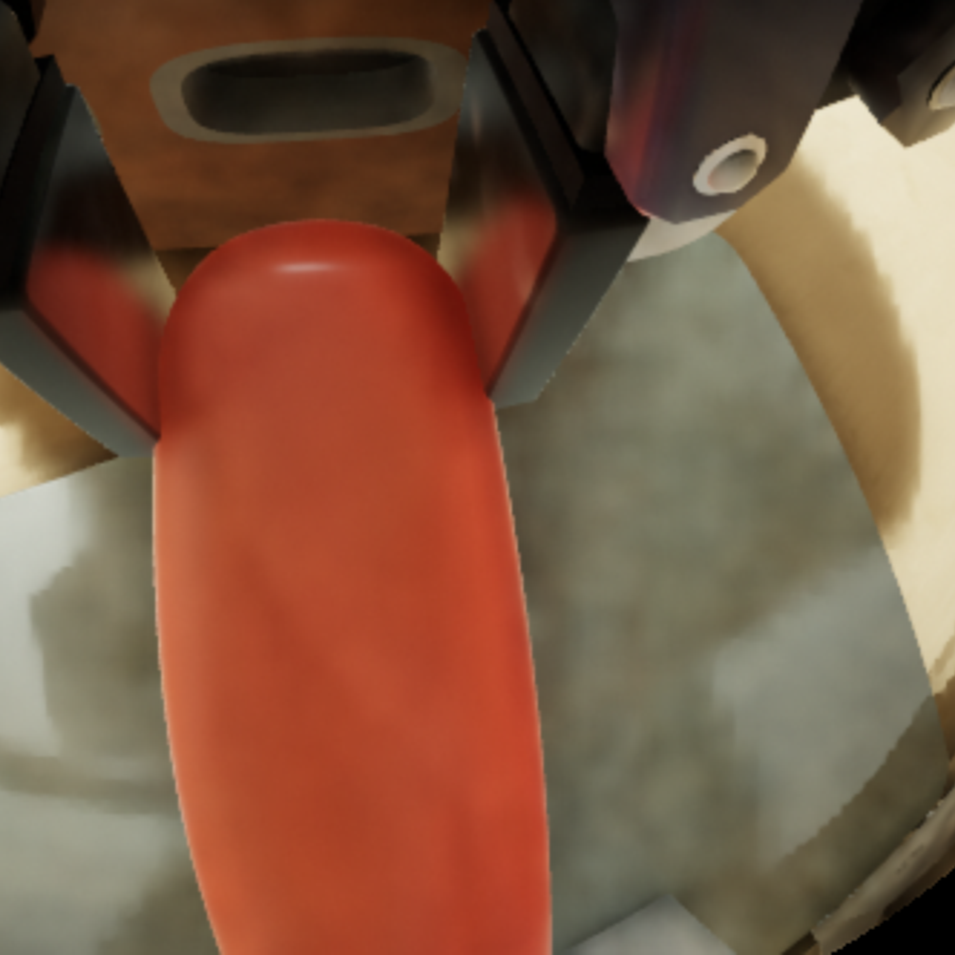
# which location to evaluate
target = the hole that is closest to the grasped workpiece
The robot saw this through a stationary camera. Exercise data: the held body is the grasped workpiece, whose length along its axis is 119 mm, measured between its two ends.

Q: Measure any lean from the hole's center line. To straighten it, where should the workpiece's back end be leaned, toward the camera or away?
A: It should be leaned toward the camera.
